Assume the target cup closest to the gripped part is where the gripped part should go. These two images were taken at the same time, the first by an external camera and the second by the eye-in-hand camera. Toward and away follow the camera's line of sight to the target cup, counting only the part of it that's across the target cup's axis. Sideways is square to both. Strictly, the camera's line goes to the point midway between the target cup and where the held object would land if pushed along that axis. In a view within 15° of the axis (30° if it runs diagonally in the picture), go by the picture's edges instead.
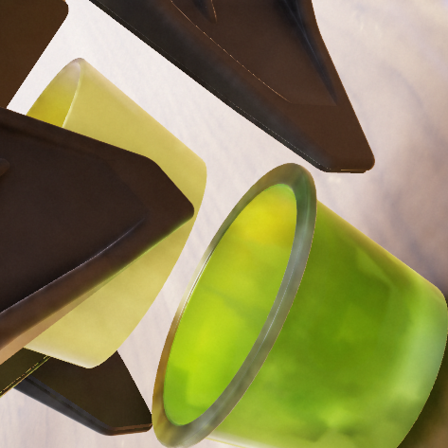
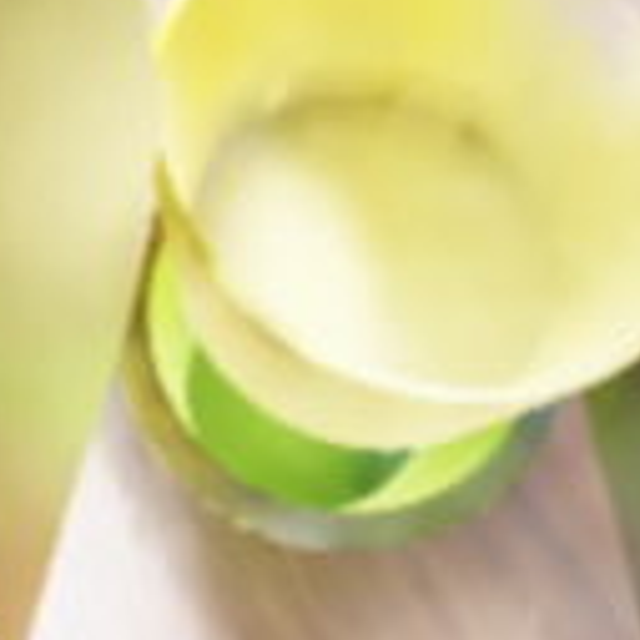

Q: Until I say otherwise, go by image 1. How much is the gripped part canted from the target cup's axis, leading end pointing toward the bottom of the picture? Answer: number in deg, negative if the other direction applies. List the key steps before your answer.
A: Leading end at (143, 263)
10 mm back along its center line: (95, 236)
If it were straight, that would be at (93, 239)
The difference has a component of 3.9 px toward the top of the picture
At about 5.67 px/mm, that's 3.9 / 5.67 = 0.7 mm
Its tail end leans asin(0.7 / 10) = 4° that way, so its leading end points toward the bottom of the picture
Answer: 4

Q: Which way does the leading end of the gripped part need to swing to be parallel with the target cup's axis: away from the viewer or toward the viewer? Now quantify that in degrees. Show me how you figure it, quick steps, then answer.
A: If it were straight, the gripped part would be seen about 75° from end-on
It's seen about 77° from end-on
Its tail end leans 77 - 75 = 2° away from the viewer, so its leading end points toward the viewer
Answer: Away, 2 degrees
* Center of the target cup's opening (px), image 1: (226, 302)
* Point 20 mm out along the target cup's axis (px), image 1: (129, 256)
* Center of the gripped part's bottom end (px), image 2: (373, 257)
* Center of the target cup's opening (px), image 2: (347, 314)
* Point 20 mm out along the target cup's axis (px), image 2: (381, 249)
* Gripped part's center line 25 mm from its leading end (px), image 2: (440, 132)
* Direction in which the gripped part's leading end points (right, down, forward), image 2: [-0.26, 0.42, 0.87]
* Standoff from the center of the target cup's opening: 17.0 mm
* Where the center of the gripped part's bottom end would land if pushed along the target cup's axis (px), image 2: (345, 311)
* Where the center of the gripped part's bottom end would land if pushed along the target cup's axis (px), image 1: (225, 301)

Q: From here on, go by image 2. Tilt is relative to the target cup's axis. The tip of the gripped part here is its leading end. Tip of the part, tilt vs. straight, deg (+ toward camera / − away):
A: 4°

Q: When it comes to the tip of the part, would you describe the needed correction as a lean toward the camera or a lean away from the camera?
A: Away

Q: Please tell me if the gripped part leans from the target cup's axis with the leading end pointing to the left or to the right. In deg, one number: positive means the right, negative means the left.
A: 0

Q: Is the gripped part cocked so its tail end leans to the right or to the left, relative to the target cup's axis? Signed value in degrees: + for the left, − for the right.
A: 0
